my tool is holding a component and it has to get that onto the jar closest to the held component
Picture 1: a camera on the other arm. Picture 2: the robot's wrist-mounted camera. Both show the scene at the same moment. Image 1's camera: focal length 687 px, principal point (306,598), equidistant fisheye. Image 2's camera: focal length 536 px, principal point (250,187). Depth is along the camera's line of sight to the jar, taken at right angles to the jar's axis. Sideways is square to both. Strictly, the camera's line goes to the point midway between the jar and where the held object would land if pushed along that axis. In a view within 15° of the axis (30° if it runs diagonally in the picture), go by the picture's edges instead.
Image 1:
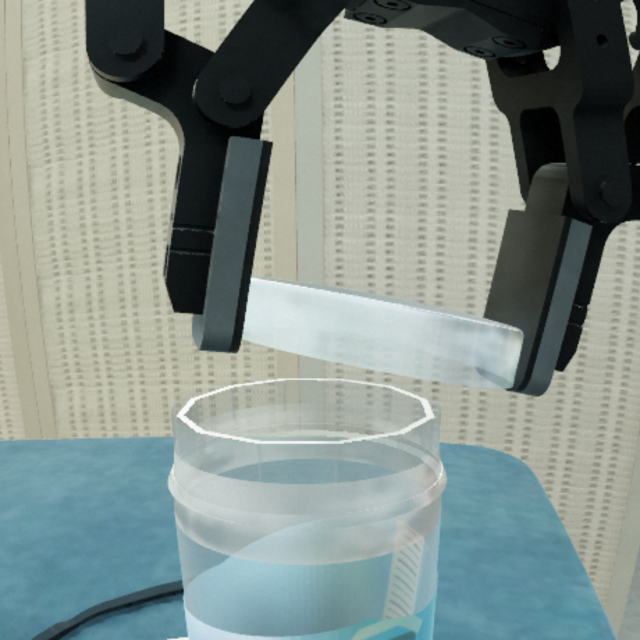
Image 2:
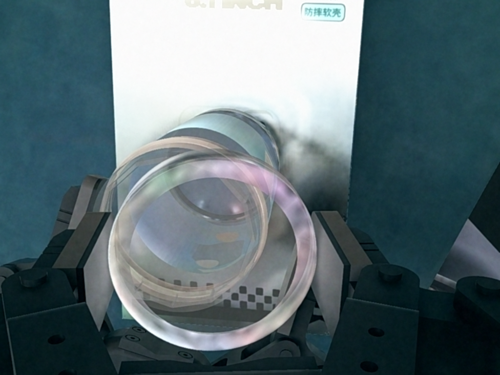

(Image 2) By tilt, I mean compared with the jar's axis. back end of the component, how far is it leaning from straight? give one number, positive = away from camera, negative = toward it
-6°

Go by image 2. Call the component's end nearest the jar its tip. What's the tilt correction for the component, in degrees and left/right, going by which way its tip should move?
9° right

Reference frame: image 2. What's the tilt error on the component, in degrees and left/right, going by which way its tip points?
9° left

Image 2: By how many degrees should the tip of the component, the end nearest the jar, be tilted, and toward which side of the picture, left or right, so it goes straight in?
9° to the right

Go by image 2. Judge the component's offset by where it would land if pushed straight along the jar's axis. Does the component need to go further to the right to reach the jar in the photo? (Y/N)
N

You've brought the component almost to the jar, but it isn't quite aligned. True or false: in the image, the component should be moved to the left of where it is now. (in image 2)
True

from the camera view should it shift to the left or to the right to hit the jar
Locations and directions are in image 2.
to the left

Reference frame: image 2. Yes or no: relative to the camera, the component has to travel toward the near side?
No

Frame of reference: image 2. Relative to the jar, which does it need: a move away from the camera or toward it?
away

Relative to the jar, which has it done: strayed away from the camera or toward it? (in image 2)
toward
